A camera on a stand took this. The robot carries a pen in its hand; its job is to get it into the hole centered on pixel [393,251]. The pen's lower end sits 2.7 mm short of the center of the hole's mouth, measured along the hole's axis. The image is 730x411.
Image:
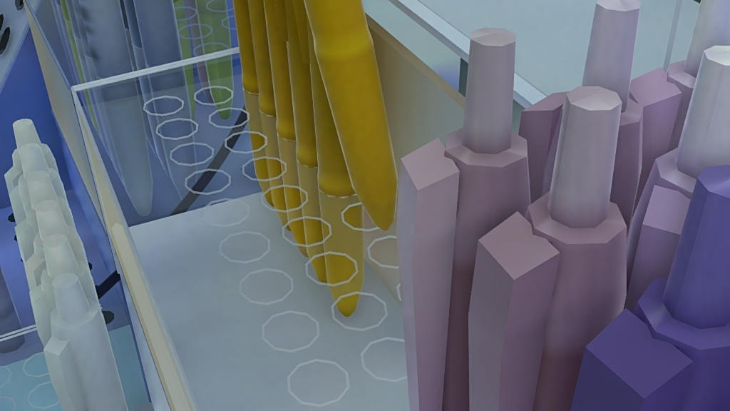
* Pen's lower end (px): [385, 228]
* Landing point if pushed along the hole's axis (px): [385, 236]

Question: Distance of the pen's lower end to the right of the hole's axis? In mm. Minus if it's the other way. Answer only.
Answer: -2
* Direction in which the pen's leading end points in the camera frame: [0.20, 0.79, 0.57]
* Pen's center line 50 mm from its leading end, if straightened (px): [383, 43]
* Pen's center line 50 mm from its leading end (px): [342, 48]
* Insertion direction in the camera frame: [0.02, 0.81, 0.59]

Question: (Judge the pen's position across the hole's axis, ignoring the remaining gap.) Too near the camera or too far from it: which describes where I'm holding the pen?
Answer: Too far from it.

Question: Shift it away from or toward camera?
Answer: Toward

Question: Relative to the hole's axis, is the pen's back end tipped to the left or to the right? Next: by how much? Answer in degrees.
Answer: Left, 10.4 degrees

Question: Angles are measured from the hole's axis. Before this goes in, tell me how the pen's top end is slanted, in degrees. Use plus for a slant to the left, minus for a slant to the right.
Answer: +10.4°
